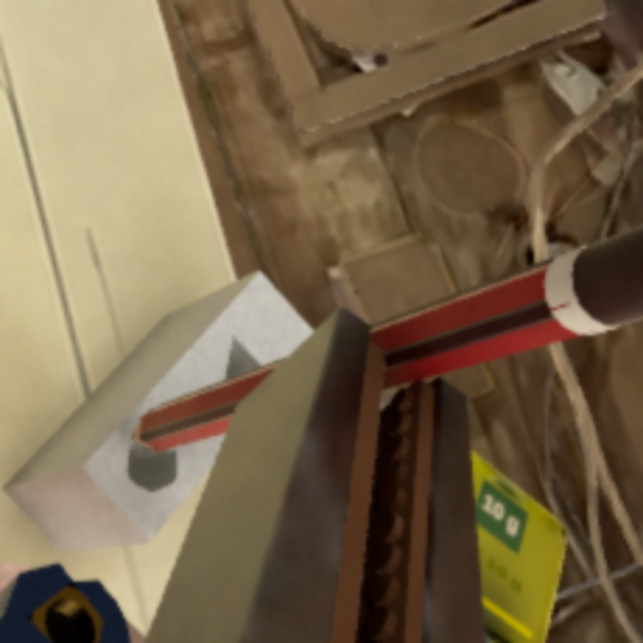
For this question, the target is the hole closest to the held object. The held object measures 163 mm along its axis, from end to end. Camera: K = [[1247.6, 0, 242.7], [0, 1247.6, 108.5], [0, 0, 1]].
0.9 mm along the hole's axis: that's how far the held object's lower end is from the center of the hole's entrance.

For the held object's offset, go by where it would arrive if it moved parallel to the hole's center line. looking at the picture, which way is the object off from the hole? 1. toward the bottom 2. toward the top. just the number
2
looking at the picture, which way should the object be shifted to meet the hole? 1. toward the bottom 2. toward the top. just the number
1
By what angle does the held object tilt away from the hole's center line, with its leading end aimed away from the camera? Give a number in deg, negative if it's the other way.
4
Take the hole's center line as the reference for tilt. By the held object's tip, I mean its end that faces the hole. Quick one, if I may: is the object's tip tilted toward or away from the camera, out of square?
Away
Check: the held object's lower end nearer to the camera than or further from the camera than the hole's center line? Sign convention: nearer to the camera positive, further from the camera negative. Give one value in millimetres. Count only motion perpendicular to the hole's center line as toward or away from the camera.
3.3
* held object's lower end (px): [132, 437]
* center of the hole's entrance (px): [152, 462]
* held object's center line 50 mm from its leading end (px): [233, 404]
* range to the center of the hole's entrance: 24.7 cm
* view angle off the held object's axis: 19°
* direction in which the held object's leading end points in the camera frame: [-0.39, 0.33, 0.86]
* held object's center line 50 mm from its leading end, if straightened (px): [255, 401]
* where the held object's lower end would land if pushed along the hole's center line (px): [130, 437]
